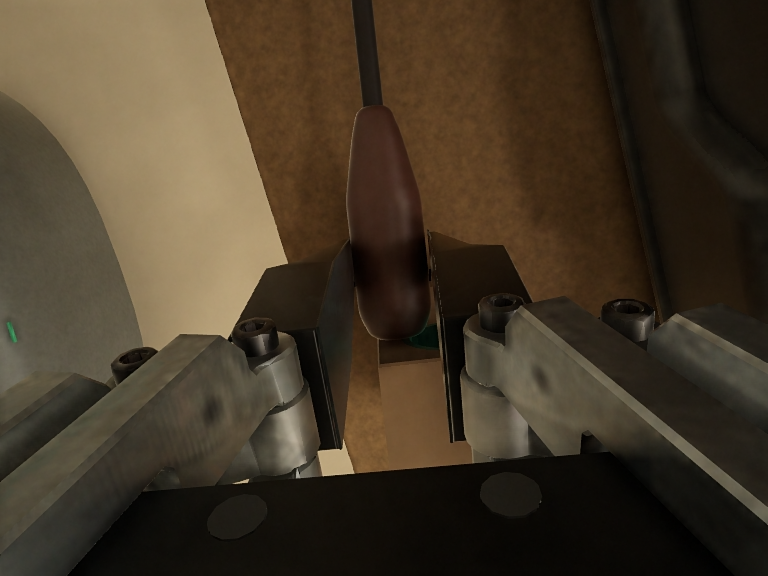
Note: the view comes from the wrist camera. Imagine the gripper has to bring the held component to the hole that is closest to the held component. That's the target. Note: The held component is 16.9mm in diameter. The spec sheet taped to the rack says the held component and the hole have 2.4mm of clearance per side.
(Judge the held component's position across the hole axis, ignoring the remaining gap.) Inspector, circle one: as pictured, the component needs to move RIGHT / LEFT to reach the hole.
Right
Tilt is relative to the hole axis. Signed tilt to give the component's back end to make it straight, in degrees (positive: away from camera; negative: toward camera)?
-2.9°
